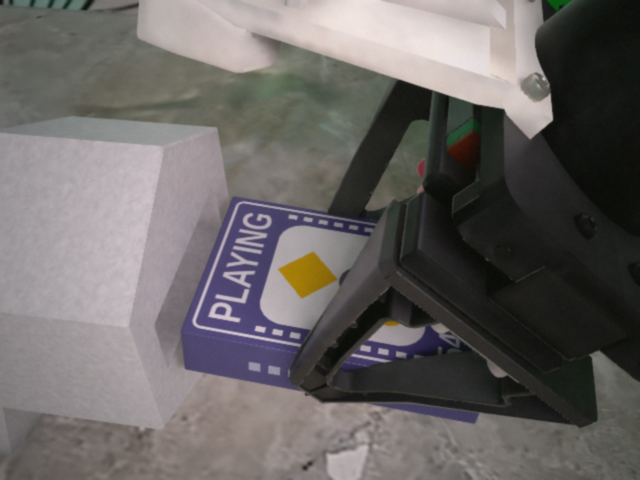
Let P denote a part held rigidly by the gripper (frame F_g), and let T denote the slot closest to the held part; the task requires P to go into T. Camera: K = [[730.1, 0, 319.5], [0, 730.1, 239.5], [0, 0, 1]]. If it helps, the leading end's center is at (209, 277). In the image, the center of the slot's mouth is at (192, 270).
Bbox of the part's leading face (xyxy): [179, 194, 233, 370]
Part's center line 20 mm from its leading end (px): (269, 288)
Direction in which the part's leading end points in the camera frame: [-0.98, -0.17, 0.07]
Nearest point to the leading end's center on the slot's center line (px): (207, 272)
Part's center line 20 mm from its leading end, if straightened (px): (269, 283)
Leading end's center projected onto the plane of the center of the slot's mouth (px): (195, 275)
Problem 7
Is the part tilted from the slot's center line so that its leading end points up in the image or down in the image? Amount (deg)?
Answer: 4° up
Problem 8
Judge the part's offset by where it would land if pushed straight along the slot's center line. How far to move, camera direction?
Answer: 3 mm toward the camera.
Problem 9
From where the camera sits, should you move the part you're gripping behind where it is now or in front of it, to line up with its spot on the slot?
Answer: In front
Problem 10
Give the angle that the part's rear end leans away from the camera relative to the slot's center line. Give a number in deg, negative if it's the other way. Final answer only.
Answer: 4
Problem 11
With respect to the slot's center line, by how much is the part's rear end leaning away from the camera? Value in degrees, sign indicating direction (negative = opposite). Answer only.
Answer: 4
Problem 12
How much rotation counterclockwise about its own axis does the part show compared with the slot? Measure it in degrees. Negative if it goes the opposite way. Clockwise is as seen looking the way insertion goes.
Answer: 0
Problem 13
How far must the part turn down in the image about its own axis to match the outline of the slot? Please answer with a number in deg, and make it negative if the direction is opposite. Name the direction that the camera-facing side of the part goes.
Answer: 0
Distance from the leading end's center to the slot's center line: 4 mm
